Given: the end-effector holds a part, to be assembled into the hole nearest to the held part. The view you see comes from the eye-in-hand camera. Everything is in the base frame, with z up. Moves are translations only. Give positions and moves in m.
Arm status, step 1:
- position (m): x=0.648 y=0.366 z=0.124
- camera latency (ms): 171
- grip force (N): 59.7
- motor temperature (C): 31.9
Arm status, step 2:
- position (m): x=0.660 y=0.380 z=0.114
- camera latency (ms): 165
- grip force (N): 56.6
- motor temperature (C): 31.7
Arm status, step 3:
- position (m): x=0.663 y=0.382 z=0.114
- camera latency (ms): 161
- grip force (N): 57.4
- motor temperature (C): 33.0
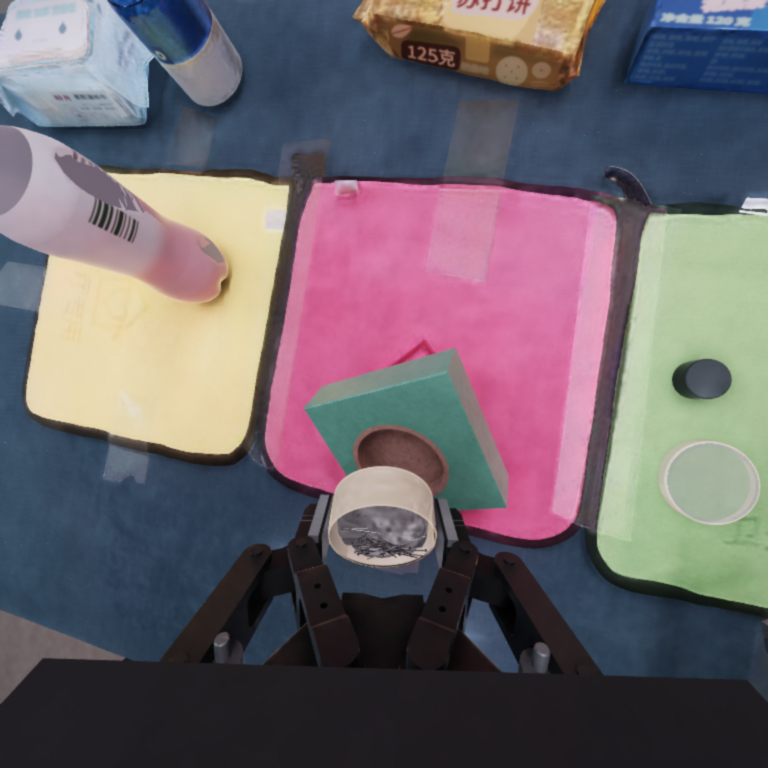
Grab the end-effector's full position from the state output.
x=0.663 y=0.382 z=0.114
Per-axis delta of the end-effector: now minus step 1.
x=0.015 y=0.016 z=-0.010
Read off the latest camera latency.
161 ms
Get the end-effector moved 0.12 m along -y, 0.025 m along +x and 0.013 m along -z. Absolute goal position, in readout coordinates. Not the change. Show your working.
Now at x=0.663 y=0.382 z=0.114
Move by x=0.025 y=-0.120 z=-0.013
x: 0.663 + 0.025 = 0.688
y: 0.382 - 0.120 = 0.262
z: 0.114 - 0.013 = 0.101
Answer: x=0.688 y=0.262 z=0.101
